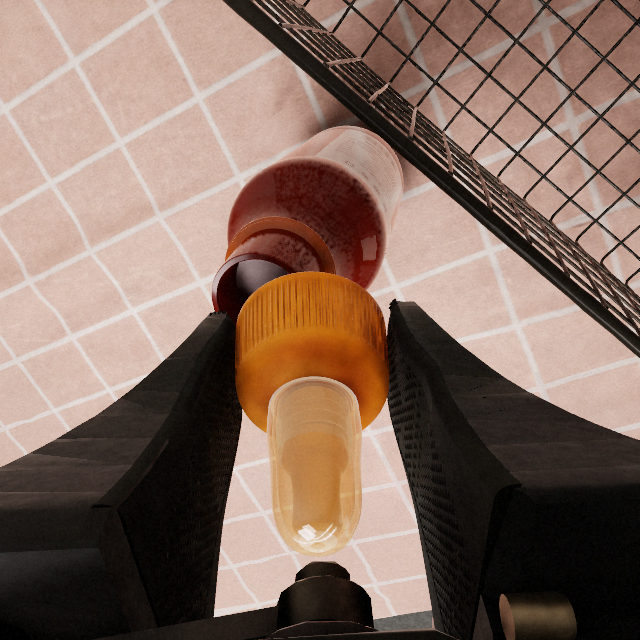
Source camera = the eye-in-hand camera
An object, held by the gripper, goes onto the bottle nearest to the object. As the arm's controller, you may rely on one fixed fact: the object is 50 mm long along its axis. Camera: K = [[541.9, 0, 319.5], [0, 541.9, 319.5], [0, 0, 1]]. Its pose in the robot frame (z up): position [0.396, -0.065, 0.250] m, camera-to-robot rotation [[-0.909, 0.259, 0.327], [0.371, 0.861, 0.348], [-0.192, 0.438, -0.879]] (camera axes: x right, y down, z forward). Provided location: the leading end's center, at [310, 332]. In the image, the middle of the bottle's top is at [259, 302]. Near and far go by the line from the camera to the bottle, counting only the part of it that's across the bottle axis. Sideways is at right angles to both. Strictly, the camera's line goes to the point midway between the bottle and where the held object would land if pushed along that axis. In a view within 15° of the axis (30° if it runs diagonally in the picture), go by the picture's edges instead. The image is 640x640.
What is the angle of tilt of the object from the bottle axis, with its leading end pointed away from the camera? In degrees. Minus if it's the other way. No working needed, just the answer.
-5.0

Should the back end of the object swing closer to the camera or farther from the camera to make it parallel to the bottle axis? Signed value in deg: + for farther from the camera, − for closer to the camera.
-5.0

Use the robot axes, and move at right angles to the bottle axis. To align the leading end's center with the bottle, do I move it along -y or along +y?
-y

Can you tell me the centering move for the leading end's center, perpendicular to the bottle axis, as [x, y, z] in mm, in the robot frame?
[12.1, -7.4, 0.0]

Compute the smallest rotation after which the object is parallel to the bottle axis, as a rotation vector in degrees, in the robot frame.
[16, 7, 0]

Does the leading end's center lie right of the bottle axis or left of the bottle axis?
Right

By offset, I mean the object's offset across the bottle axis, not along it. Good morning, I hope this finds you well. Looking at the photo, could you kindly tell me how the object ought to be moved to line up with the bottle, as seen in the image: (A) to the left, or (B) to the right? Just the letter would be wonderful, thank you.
A

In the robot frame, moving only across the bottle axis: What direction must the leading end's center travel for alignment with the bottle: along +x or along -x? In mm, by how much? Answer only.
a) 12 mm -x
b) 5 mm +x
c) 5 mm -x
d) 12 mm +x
d

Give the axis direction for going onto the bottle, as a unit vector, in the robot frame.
[0.00, 0.00, -1.00]

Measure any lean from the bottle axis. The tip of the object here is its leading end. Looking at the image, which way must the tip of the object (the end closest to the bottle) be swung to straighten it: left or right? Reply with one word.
right

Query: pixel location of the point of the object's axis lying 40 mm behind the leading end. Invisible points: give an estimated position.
[313, 491]

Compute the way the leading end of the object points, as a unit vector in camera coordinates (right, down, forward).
[-0.02, -0.62, 0.78]

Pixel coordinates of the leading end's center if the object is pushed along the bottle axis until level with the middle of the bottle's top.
[318, 316]

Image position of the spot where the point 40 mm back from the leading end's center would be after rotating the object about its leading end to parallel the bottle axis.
[257, 451]

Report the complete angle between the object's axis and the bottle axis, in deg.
17.3°
